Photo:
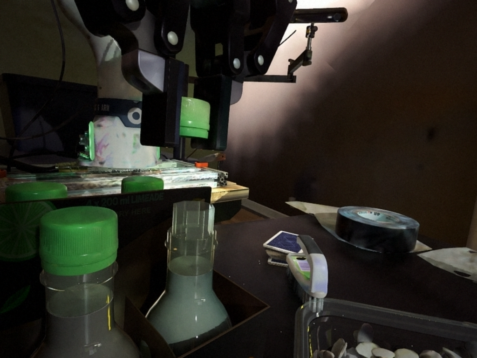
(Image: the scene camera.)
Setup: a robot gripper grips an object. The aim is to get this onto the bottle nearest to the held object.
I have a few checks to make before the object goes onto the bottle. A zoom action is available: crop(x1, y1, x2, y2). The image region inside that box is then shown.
crop(80, 60, 280, 260)
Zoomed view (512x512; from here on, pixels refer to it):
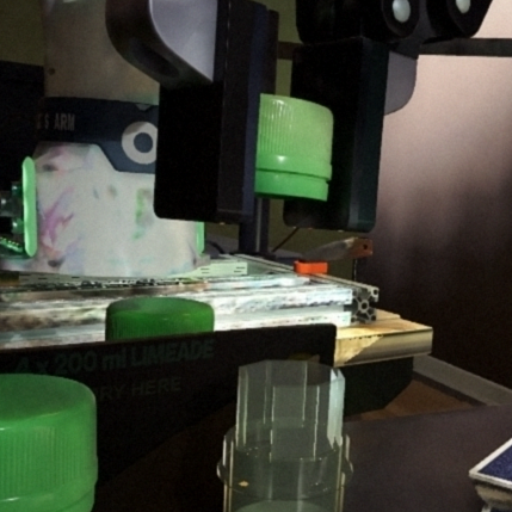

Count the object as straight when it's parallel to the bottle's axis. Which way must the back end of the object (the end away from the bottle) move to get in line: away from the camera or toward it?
Toward it

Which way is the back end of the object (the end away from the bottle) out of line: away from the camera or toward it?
Away from the camera

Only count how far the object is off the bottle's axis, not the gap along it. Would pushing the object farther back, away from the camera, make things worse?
Yes

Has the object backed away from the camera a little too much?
Yes

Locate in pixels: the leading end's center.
x=263, y=195

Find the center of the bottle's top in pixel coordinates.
x=291, y=372

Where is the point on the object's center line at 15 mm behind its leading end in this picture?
x=268, y=118

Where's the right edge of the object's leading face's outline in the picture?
x=327, y=201

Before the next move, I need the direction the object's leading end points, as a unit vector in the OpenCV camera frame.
[-0.08, 0.99, 0.09]

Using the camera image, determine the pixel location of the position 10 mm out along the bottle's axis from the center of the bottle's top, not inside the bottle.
x=294, y=321

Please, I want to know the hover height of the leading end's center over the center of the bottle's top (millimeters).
33 mm

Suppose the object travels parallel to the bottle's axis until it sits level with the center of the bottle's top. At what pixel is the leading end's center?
x=255, y=356

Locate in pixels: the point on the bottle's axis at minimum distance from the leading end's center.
x=300, y=201
